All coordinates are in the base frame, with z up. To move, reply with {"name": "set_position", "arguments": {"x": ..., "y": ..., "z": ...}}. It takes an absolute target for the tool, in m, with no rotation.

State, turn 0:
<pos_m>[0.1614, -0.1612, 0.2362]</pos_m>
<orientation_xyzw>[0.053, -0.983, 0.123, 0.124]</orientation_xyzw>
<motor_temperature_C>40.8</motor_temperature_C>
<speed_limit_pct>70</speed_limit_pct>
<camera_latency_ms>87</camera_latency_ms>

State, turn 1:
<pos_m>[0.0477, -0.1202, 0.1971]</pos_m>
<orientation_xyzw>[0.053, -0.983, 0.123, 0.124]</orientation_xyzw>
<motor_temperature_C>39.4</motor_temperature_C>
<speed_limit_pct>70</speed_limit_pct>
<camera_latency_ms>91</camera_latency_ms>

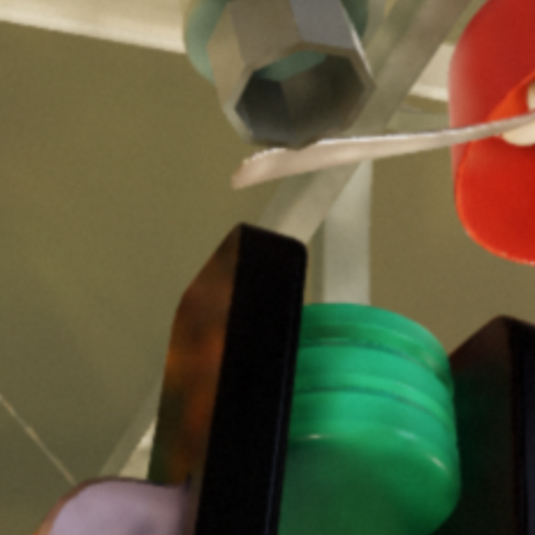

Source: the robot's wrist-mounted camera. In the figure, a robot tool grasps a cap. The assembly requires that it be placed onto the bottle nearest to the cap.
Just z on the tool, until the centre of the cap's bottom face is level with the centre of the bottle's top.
{"name": "set_position", "arguments": {"x": 0.0477, "y": -0.1202, "z": 0.1594}}
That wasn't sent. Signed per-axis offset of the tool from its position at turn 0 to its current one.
[-0.1137, 0.0410, -0.0391]
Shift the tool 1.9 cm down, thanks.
{"name": "set_position", "arguments": {"x": 0.0477, "y": -0.1202, "z": 0.1781}}
